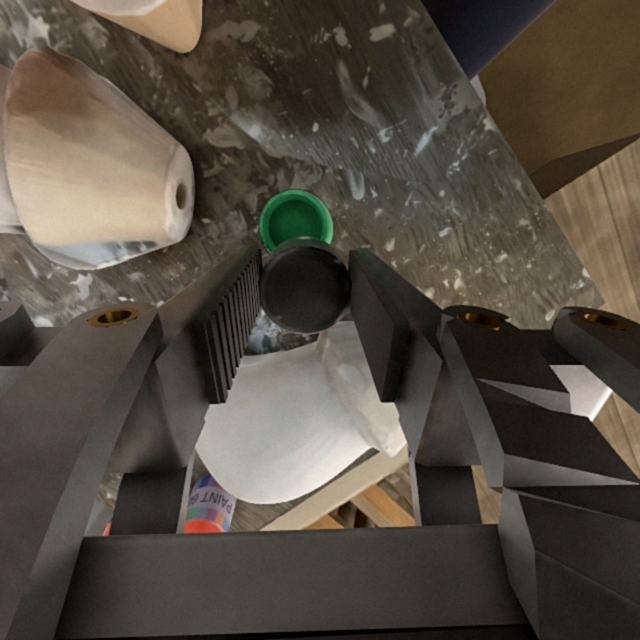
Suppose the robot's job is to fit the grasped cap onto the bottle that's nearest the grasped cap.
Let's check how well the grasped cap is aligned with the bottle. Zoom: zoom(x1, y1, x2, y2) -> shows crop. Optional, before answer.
zoom(140, 150, 400, 410)
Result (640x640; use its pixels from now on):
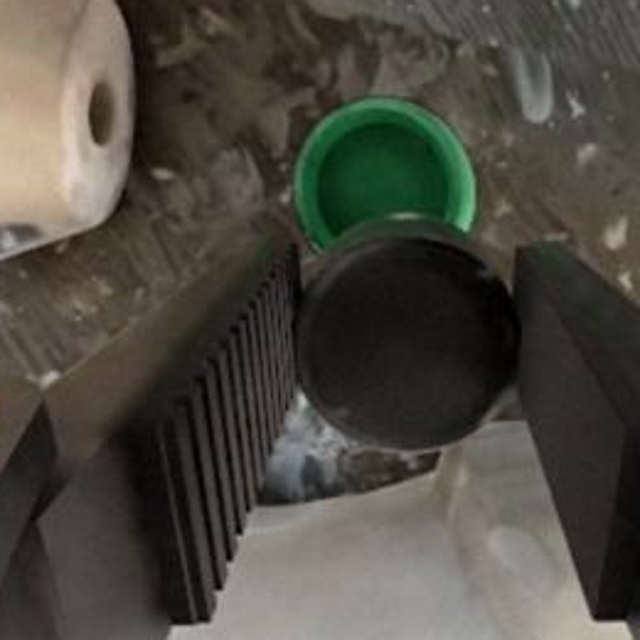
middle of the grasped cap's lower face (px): (406, 318)
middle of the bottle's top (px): (378, 191)
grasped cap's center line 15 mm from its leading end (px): (407, 351)
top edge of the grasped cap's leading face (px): (405, 212)
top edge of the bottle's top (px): (375, 98)
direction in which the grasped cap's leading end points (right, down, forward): [-0.06, -0.46, 0.88]
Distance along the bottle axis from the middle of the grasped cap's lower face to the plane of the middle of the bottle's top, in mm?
Can't tell exactly from nearly end-on: probably 0 to 13 mm. A look from the side would settle it.
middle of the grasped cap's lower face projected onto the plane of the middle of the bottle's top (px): (406, 315)
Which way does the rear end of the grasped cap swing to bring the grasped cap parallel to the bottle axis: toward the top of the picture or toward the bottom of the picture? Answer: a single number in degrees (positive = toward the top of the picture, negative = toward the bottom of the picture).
10
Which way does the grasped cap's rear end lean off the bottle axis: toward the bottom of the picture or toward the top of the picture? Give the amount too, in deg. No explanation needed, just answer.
down, 10°
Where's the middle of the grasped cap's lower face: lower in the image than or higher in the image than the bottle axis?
lower
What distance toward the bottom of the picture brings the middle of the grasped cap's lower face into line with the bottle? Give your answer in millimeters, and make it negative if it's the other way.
-21
